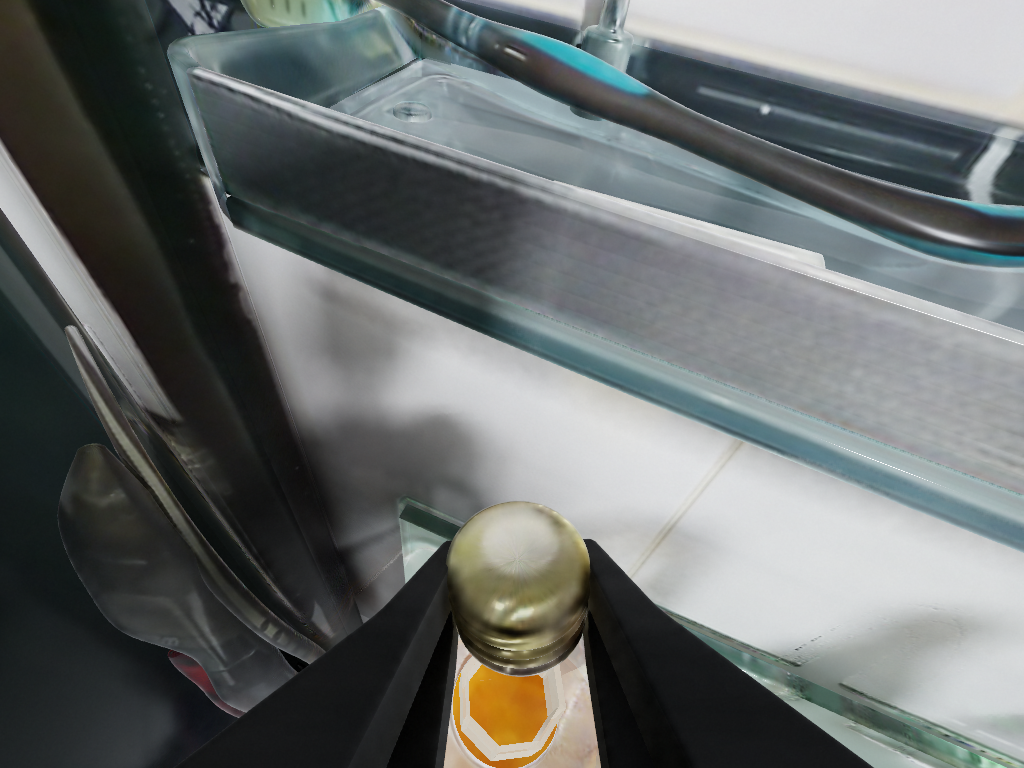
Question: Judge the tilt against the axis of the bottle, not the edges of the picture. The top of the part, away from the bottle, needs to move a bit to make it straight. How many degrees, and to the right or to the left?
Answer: 8° to the right
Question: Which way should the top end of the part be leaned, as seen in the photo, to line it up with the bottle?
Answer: Right
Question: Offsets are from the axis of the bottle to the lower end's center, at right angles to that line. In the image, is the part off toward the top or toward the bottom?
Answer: Top
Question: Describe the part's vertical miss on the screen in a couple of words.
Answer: Too far up
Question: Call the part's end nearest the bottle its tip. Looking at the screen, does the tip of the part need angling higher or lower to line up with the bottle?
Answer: Higher
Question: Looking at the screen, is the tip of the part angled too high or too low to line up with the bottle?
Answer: Too low
